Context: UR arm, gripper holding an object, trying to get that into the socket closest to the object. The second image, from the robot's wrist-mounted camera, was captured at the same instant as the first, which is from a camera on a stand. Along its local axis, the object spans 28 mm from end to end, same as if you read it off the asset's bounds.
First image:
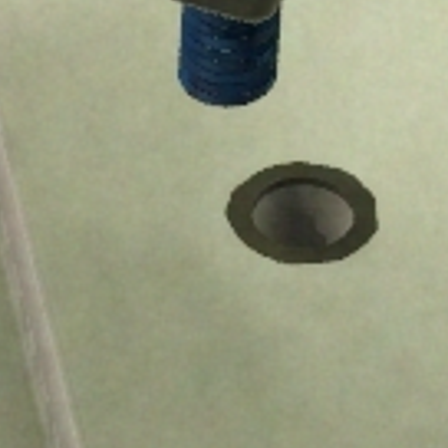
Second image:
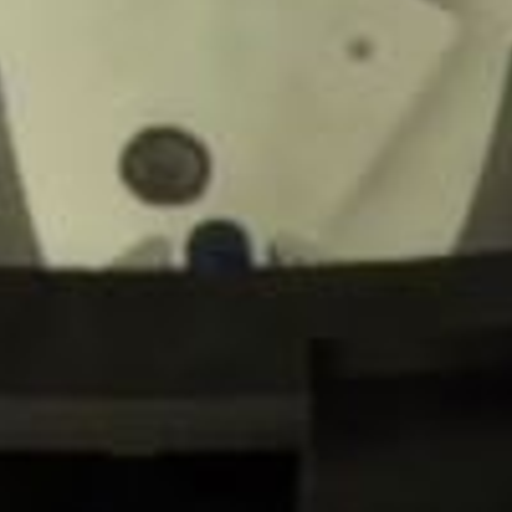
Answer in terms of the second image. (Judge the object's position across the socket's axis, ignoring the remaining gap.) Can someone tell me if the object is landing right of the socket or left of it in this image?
It's landing right of it.
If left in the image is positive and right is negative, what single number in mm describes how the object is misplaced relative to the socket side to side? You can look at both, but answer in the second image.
-6 mm
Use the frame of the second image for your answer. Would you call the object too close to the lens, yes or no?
No
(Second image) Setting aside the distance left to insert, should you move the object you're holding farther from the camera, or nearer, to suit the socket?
Nearer
